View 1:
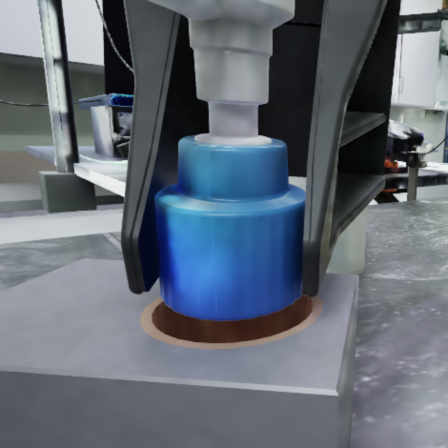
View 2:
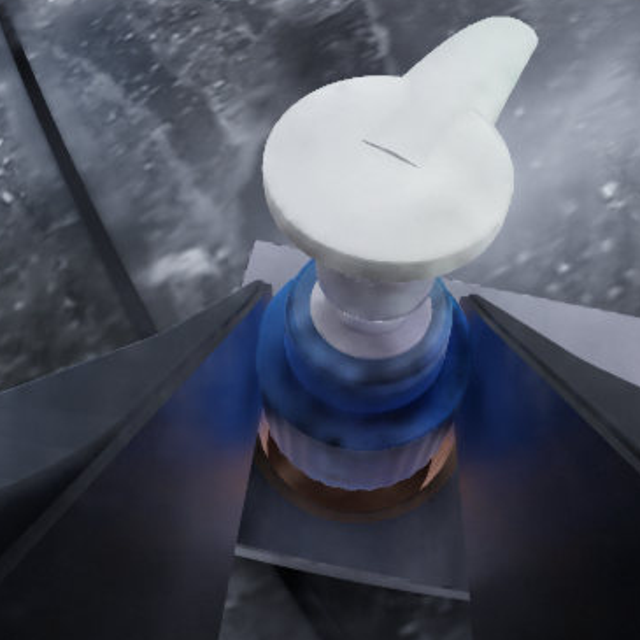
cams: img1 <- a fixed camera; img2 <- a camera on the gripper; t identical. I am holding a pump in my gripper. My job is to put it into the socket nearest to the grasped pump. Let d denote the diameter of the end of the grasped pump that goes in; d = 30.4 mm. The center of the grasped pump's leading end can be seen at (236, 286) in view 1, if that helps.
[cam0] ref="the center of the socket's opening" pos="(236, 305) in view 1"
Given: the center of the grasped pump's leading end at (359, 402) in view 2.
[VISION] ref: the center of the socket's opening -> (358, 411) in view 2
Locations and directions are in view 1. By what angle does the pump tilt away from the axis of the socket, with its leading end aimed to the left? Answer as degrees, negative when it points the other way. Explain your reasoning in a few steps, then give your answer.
Leading end at (236, 286)
50 mm back along its center line: (229, 37)
If it were straight, that would be at (231, 41)
The difference has a component of 1.0 px to the left
At about 5.62 px/mm, that's 1.0 / 5.62 = 0.2 mm
Its back end leans asin(0.2 / 50) = 0° that way
Final answer: 0

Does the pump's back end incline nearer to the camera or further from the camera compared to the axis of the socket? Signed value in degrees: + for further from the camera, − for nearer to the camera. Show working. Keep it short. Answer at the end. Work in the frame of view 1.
Leading end at (236, 286)
50 mm back along its center line: (229, 37)
If it were straight, that would be at (231, 41)
The difference has a component of 5.9 px nearer to the camera
At about 1.11 px/mm, that's 5.9 / 1.11 = 5.3 mm
Its back end leans asin(5.3 / 50) = 6° that way, so its leading end points further from the camera
Final answer: -6
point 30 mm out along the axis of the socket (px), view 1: (233, 170)
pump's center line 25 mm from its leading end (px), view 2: (368, 328)
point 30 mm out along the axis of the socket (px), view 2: (372, 348)
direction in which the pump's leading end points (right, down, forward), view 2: [-0.04, 0.57, 0.82]
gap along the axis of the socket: 4.7 mm
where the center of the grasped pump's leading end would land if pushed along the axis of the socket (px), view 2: (357, 410)
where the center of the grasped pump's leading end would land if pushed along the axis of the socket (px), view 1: (237, 306)
